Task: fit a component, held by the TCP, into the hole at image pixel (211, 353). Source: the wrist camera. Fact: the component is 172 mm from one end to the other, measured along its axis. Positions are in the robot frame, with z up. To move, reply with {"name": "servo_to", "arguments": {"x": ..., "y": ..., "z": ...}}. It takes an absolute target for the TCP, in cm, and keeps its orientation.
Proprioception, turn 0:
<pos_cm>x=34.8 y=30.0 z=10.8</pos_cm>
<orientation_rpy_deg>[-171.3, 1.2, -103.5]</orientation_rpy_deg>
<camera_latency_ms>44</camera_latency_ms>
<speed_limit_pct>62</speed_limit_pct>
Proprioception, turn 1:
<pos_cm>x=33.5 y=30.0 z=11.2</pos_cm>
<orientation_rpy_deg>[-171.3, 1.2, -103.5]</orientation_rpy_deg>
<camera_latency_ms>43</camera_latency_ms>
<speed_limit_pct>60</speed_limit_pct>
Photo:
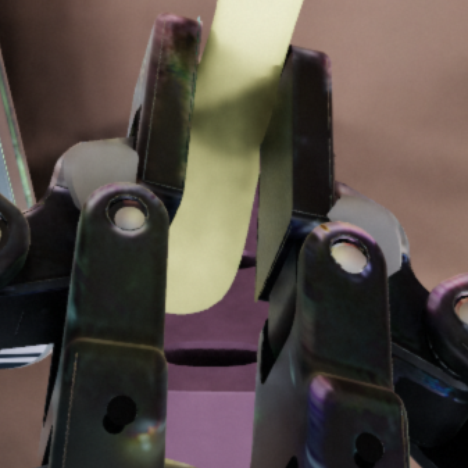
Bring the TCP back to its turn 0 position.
{"name": "servo_to", "arguments": {"x": 34.8, "y": 30.0, "z": 10.8}}

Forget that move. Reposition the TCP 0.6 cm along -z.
{"name": "servo_to", "arguments": {"x": 33.5, "y": 30.0, "z": 10.6}}
